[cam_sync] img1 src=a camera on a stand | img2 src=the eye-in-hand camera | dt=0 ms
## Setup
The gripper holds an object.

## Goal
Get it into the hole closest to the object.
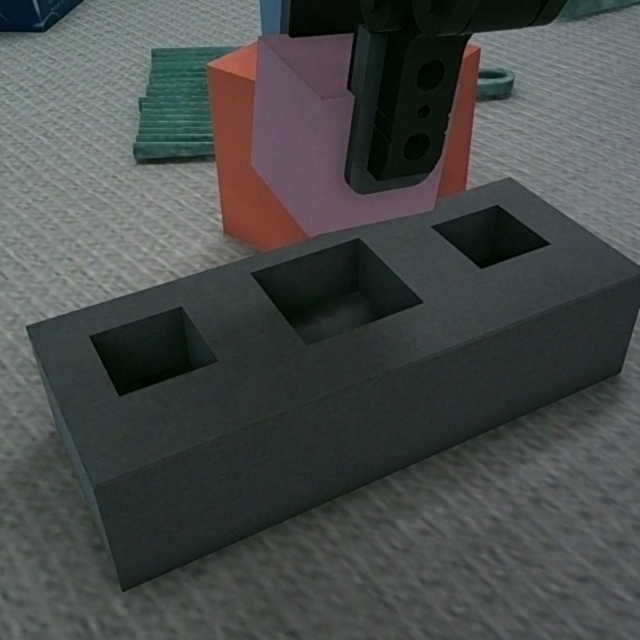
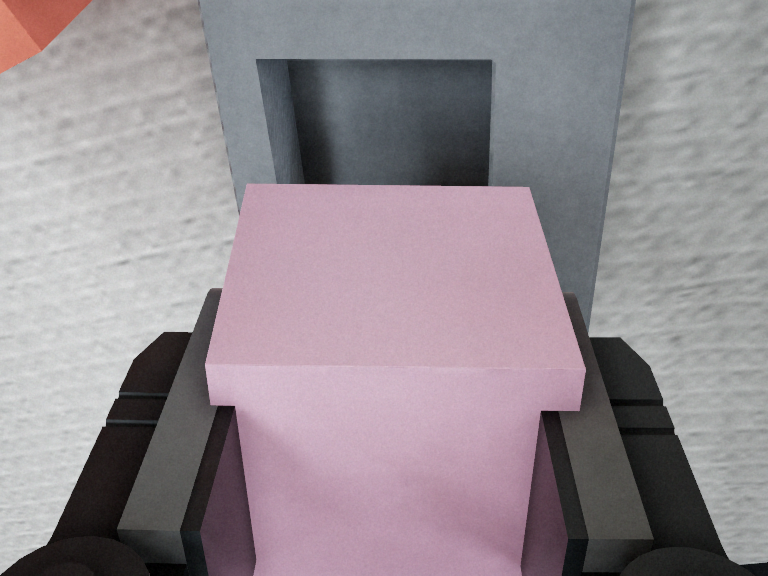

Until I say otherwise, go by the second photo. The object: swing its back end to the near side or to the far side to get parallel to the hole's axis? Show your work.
Leading end at (391,301)
30 mm back along its center line: (386,466)
If it were straight, that would be at (369,483)
The difference has a component of 17.7 px to the near side
At about 5.96 px/mm, that's 17.7 / 5.96 = 3.0 mm
Its back end leans asin(3.0 / 30) = 6° that way, so its leading end points to the far side
So: Far side
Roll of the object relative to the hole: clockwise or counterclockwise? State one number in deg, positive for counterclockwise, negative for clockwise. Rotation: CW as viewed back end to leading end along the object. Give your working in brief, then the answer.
Across its leading end, its midline runs from (261,301) to (522,302)
Matched to the hole, that would run from (261,304) to (522,298)
So it's rolled about 2° clockwise
So: -2
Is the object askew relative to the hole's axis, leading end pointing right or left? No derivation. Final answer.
Left
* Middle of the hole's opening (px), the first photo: (335,287)
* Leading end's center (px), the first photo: (340,187)
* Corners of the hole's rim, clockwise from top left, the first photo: (247,272), (359,237), (426,302), (306,345)
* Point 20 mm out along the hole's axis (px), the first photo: (335,227)
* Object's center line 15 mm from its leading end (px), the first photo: (347,133)
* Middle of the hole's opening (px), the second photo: (381,164)
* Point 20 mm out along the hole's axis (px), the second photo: (369,233)
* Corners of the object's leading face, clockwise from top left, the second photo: (247,183), (533,182), (512,402), (273,400)
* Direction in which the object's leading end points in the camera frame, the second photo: [0.02, -0.56, 0.83]
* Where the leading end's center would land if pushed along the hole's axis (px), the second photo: (406,167)
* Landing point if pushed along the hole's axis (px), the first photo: (340,295)
